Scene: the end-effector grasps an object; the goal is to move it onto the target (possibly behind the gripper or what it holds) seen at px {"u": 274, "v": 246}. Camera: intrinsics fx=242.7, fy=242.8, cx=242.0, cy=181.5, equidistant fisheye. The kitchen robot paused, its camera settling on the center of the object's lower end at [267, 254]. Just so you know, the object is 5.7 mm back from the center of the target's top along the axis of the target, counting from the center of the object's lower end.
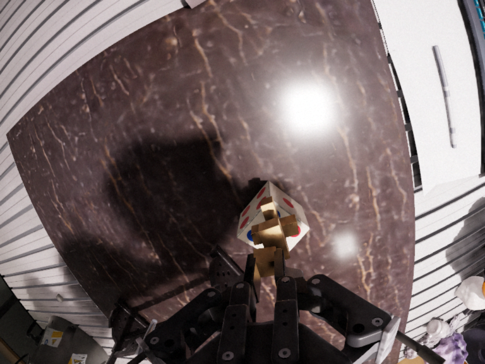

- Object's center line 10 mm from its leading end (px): [267, 264]
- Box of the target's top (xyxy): [259, 226, 290, 264]
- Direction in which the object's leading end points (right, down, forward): [0.03, -0.55, 0.83]
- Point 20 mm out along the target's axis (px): [276, 261]
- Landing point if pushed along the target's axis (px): [266, 250]
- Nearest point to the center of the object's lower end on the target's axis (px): [275, 250]
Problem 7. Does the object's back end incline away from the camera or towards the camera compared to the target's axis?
Away
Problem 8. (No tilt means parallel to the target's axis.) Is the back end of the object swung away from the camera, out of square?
Yes
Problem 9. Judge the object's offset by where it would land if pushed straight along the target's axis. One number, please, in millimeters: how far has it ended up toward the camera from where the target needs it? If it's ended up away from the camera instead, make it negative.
-3.8 mm
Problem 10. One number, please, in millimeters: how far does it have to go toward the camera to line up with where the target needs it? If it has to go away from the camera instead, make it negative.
+3.8 mm
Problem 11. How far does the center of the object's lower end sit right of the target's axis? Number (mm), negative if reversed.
-6.8
